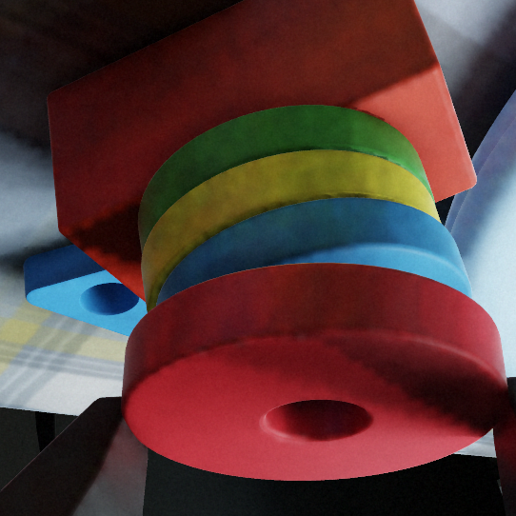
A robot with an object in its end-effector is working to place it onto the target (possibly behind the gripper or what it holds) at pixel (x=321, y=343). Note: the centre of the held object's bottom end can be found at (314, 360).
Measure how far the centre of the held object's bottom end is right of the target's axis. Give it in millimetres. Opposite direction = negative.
-1

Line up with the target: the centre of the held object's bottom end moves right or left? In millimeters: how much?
Right, 1 mm

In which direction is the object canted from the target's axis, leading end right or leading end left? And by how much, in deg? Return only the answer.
Right, 10.6°

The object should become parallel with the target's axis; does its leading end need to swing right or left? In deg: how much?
Left, 10.6°

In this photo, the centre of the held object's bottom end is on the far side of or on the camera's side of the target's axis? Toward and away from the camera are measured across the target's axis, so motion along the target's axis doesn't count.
Camera's side

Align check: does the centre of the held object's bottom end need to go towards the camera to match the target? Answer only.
No

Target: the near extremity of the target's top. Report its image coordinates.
(301, 254)

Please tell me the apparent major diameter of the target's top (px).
318 px

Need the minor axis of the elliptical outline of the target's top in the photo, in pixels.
154 px

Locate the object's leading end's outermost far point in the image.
(332, 427)

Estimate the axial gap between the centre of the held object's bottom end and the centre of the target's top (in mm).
10 mm

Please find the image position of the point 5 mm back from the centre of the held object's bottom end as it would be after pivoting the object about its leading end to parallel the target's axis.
(323, 397)

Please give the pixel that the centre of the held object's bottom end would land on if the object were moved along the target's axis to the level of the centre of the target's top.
(298, 294)
